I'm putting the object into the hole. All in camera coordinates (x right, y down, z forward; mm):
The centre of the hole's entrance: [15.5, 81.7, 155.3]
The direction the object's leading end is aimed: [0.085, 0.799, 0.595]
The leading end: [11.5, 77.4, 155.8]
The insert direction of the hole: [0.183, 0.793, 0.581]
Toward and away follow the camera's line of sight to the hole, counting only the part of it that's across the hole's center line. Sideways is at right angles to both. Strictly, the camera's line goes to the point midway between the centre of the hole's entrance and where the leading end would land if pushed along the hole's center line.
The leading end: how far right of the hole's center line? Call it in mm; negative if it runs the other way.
-3

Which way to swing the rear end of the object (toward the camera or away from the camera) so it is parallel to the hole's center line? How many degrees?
2° away

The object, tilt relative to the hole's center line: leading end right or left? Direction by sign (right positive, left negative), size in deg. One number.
-5

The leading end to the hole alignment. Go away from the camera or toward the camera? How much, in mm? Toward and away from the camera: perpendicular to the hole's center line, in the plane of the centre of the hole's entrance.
4 mm toward
